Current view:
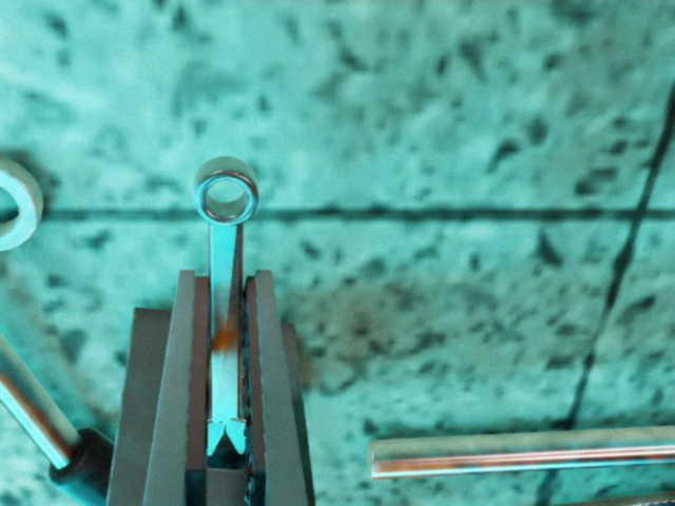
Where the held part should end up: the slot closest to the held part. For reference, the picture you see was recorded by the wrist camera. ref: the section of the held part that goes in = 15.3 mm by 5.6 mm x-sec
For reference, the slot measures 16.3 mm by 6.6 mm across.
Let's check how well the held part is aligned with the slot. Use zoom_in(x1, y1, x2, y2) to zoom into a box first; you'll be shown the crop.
zoom_in(140, 226, 420, 506)
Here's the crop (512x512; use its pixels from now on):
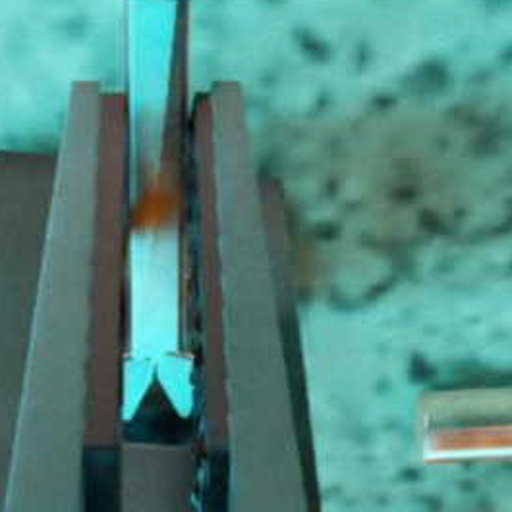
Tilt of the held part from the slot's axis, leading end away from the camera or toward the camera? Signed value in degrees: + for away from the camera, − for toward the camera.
0
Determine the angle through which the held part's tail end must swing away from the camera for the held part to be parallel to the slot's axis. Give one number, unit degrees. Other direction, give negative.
0
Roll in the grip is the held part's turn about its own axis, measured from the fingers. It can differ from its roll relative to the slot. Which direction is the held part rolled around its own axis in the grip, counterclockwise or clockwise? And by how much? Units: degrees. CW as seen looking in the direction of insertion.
counterclockwise, 1°
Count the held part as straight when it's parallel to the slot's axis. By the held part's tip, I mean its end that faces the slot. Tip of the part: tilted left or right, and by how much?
Right by 9°
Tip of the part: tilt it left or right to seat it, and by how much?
Left by 9°
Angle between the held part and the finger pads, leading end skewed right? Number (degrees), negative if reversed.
0
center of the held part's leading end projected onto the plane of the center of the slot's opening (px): [149, 435]
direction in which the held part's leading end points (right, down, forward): [-0.08, 0.84, 0.54]
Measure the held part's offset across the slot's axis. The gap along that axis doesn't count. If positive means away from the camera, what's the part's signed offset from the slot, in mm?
-2.3 mm
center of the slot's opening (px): [176, 427]
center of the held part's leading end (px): [155, 408]
